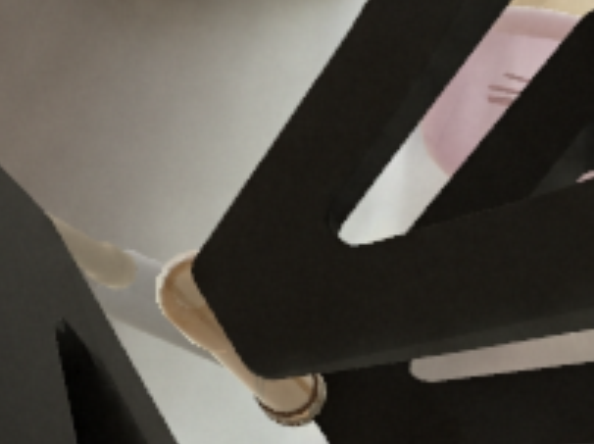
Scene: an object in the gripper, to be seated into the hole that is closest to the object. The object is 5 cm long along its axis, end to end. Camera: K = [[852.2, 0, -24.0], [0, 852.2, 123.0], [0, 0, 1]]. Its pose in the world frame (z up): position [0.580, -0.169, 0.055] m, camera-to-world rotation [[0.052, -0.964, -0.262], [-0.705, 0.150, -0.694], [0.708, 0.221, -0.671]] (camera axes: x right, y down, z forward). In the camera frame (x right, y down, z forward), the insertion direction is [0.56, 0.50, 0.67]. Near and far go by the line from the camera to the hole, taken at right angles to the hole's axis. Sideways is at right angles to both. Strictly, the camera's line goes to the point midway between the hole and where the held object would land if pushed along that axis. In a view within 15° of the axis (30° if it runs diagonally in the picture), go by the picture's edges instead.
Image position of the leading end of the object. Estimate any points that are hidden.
(119, 270)

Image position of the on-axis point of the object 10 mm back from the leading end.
(83, 252)

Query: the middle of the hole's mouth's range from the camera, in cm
10.0 cm

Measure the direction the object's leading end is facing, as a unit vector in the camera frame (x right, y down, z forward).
[0.48, 0.32, 0.82]

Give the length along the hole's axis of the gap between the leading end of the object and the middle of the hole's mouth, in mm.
10.0

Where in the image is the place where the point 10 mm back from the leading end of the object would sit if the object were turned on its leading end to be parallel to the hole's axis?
(73, 231)

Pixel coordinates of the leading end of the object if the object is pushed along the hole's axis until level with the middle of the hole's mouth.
(158, 304)

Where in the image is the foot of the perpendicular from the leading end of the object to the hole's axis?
(157, 252)

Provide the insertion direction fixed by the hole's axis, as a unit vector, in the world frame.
[-0.62, -0.78, 0.06]

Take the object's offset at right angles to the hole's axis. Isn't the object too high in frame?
No

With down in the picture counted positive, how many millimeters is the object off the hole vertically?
4.1 mm

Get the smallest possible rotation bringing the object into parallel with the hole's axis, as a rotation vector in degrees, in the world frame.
[-9, 7, -9]

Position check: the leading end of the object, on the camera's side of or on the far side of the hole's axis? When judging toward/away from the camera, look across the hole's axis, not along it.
Far side

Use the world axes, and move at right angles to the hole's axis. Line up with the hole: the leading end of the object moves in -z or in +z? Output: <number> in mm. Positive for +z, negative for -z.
3.2

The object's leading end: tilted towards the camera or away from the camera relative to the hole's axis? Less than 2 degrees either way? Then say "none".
Away

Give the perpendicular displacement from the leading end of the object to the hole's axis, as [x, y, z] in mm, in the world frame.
[2.6, -1.9, 3.2]
